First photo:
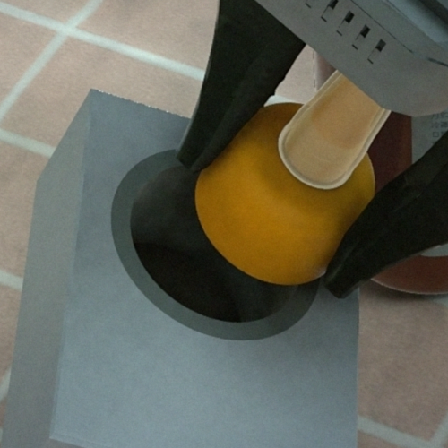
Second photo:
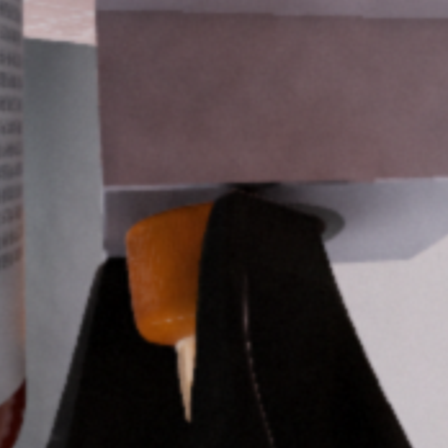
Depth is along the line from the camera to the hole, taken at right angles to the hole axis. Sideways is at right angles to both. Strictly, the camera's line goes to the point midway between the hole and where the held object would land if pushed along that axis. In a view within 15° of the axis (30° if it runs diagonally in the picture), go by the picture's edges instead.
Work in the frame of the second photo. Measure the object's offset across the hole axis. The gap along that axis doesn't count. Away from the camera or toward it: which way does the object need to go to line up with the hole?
away

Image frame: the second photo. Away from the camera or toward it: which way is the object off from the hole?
toward

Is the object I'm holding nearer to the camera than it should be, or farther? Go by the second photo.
It's nearer than it should be.

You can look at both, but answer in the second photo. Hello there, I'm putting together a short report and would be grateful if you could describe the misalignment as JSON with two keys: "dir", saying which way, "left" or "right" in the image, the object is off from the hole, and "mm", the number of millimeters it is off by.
{"dir": "left", "mm": 7}

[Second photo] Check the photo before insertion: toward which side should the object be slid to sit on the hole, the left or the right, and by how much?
The right, 7 mm

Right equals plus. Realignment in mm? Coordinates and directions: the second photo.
7 mm
